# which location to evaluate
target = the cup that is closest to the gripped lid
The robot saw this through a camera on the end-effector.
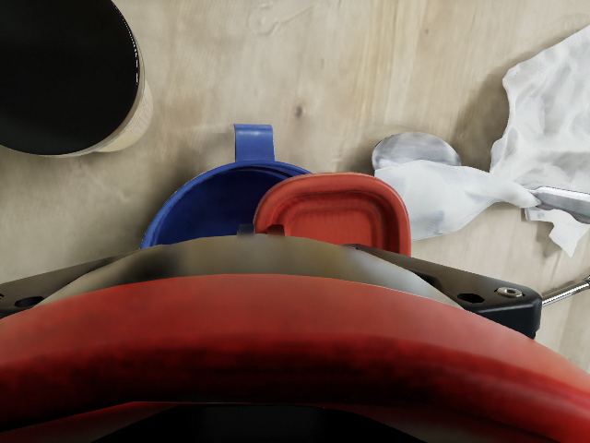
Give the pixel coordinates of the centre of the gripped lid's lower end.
(326, 253)

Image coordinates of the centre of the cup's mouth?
(260, 279)

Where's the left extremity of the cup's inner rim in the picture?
(139, 289)

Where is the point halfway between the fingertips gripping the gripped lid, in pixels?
(261, 248)

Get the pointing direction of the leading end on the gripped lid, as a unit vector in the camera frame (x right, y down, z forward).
[-0.08, -0.17, 0.98]

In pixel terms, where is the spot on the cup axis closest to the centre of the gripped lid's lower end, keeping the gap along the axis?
(265, 287)

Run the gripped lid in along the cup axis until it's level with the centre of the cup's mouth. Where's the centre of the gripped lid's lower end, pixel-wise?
(318, 248)

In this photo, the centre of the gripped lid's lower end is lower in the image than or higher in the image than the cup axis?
Higher

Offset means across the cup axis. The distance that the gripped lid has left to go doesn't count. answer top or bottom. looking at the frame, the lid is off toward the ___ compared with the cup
top

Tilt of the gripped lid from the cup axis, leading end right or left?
Right

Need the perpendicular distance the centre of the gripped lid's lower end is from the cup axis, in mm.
30.4
